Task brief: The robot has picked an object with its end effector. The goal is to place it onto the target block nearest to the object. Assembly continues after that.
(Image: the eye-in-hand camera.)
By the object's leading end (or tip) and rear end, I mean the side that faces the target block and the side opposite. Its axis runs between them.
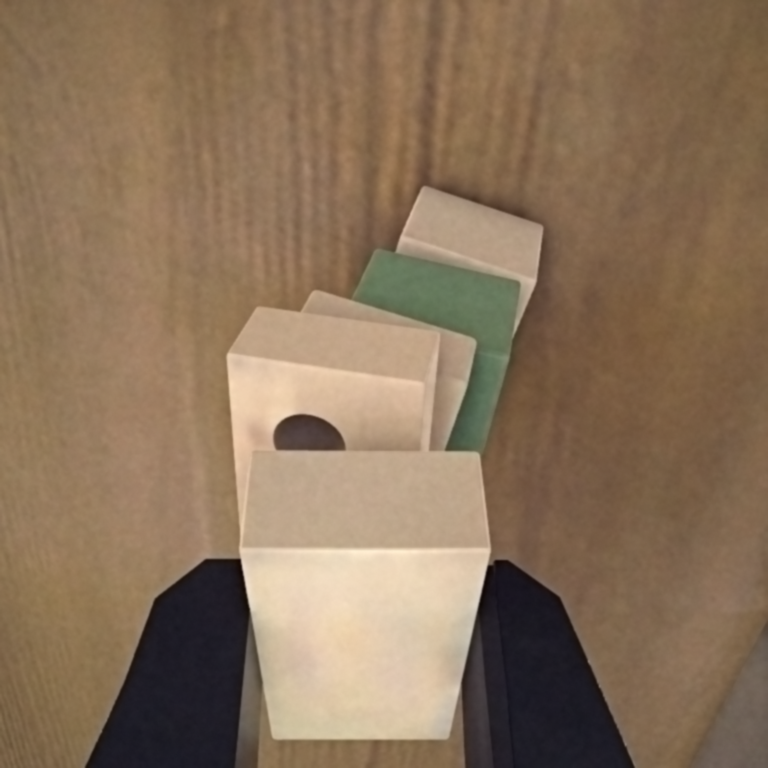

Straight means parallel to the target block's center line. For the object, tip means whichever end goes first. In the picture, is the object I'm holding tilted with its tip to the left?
Yes
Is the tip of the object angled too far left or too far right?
Too far left
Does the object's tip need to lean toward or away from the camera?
It needs to lean away from the camera.
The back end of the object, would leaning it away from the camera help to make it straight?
No
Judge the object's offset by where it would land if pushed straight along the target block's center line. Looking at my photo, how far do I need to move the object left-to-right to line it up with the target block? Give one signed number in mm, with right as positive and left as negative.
-8.3 mm
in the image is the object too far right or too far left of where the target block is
too far right
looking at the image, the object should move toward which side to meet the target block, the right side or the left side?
the left side
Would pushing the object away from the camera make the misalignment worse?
No
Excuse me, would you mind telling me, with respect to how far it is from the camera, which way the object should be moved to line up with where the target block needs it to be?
Farther from the camera
